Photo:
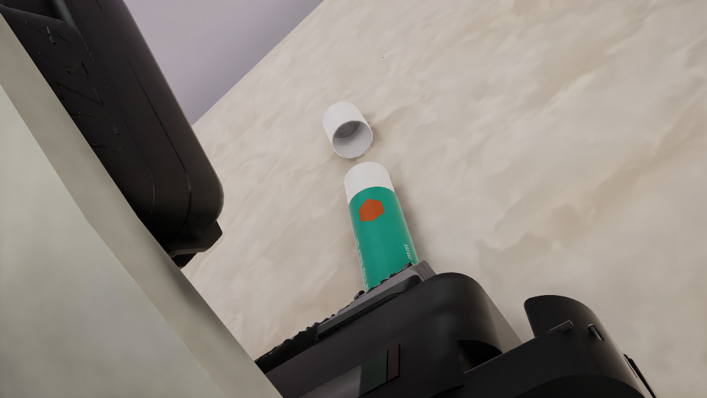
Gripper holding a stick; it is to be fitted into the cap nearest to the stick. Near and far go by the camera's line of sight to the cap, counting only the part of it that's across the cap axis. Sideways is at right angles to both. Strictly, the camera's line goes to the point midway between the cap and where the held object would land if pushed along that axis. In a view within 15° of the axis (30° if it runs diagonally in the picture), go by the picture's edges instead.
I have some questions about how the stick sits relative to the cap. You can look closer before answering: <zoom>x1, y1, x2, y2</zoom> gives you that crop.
<zoom>290, 70, 500, 280</zoom>
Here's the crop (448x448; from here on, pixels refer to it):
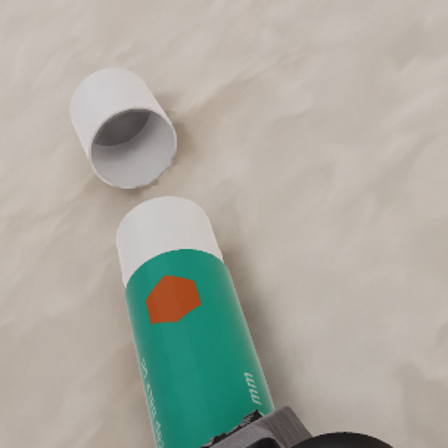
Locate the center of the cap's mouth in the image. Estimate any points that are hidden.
[133, 148]
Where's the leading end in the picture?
[163, 233]
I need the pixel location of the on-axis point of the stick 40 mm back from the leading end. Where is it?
[205, 392]
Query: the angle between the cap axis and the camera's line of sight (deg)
30°
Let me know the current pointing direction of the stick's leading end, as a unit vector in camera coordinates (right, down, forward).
[-0.15, -0.66, 0.74]
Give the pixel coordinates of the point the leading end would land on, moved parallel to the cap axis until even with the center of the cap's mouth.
[120, 151]
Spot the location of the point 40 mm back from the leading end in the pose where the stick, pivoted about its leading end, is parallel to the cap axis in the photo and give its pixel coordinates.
[231, 364]
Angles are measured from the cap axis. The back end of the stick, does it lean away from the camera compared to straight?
Yes
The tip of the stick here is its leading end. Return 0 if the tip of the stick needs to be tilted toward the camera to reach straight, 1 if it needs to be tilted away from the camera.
1
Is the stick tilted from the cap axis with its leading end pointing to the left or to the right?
Right
